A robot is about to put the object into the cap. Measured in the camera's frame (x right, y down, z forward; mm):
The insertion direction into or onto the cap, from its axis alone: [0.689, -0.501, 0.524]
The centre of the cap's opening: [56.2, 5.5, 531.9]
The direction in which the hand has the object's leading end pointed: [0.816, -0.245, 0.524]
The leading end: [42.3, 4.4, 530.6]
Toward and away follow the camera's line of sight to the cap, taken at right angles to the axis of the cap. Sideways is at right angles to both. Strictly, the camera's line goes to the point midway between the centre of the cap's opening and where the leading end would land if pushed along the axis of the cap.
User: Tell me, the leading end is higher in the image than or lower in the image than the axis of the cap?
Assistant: Higher
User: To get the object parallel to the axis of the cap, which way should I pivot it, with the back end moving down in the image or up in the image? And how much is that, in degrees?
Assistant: 16 degrees down
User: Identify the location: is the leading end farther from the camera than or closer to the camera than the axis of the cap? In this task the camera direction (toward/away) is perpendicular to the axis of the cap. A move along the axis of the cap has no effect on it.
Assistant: Farther
